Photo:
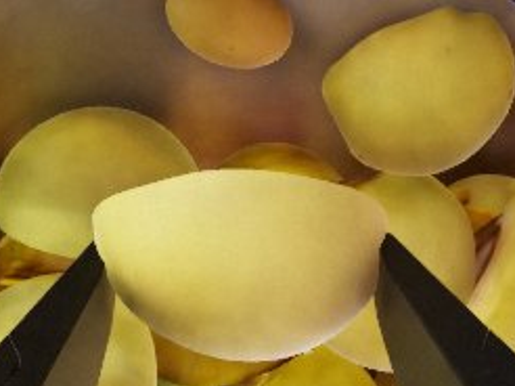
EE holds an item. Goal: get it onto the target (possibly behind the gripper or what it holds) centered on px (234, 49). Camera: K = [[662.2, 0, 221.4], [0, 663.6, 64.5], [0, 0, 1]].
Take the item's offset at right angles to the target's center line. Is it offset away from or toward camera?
Away
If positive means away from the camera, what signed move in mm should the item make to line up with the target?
-4.0 mm
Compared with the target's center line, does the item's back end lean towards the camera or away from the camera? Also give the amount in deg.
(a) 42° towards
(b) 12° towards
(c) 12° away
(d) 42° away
c
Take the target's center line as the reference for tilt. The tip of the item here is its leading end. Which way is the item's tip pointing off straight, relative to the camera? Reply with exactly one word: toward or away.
toward
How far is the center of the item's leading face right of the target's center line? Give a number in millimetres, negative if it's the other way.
-4.7
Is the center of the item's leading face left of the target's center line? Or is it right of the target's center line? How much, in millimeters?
4.7 mm left
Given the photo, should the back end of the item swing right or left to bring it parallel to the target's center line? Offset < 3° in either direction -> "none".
right
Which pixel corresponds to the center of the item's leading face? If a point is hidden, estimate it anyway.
(243, 223)
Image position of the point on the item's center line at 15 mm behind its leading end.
(246, 289)
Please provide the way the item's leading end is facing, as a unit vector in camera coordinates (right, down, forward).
[-0.04, -0.85, 0.53]
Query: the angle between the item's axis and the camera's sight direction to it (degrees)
72
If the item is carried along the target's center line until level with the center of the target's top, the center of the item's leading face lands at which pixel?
(219, 62)
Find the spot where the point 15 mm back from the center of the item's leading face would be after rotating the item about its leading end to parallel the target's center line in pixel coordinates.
(252, 283)
